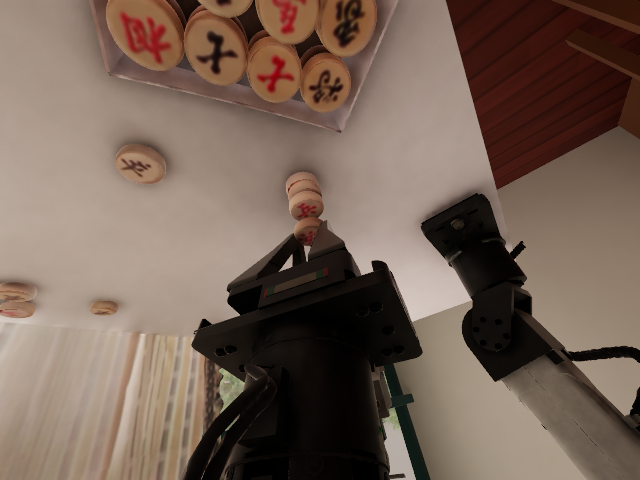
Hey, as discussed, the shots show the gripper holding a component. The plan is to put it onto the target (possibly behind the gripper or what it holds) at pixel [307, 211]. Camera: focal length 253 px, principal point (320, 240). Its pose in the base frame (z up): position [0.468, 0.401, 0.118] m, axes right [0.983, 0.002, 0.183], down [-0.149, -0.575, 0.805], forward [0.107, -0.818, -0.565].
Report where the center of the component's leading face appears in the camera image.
(310, 227)
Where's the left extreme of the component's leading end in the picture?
(294, 230)
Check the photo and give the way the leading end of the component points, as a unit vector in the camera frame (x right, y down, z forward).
[-0.12, -0.77, 0.63]
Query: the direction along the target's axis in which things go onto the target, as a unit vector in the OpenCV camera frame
[-0.18, -0.80, 0.56]
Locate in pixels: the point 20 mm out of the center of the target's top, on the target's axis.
(311, 232)
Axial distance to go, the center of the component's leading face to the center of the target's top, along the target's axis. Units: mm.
2.3 mm
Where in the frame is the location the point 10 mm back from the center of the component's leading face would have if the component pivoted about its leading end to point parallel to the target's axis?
(312, 237)
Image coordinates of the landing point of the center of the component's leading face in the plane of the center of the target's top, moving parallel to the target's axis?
(309, 225)
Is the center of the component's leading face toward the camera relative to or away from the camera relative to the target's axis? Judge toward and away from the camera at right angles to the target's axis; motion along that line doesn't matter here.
away
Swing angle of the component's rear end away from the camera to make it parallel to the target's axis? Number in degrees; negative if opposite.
5
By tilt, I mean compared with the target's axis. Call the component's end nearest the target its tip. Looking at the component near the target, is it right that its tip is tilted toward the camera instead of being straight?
No
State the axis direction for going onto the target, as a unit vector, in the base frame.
[0.00, 0.00, -1.00]
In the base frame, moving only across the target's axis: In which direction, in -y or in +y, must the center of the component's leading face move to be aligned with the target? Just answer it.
+y
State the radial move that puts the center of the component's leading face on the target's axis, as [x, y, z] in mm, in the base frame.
[-1.2, 17.1, 0.0]
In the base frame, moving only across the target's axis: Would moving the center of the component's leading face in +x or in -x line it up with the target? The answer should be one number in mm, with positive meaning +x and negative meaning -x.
-1.2
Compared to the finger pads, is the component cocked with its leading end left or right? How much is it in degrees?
0 degrees
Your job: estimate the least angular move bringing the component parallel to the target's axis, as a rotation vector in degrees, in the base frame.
[4, 4, 0]
